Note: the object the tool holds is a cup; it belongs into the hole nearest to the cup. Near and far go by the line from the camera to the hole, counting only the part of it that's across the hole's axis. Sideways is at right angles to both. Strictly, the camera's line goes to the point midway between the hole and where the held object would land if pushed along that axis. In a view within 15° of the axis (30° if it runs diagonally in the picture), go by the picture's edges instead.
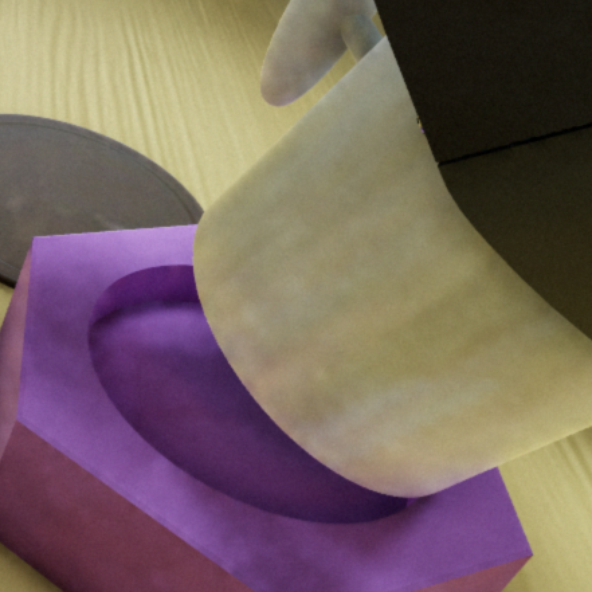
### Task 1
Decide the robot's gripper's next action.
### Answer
Swing the cup's back end 20.4° left, pivoting on its leading end. Shift the cup 8.1 mm left and 8.2 mm closer to the camera. Then push it straight in.
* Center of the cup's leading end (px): (327, 336)
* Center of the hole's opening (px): (259, 378)
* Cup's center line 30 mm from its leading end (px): (434, 263)
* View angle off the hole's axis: 53.6°
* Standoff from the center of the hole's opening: 13.3 mm
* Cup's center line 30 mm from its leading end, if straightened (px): (389, 231)
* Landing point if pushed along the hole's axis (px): (302, 378)
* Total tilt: 20.4°
